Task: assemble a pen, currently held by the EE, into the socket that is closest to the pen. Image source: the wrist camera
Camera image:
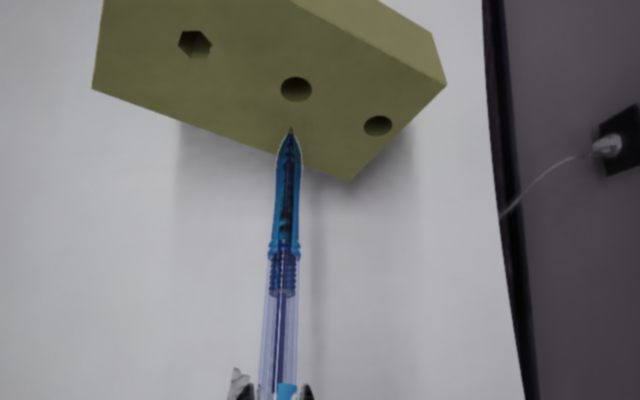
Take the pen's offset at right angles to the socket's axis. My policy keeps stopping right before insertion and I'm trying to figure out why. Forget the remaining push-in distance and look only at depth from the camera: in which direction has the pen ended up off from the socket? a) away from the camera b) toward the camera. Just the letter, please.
a
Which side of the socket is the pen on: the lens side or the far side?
the far side
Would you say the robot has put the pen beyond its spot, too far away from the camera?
Yes
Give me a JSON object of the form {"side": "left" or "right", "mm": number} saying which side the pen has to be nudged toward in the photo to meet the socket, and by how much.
{"side": "right", "mm": 1.4}
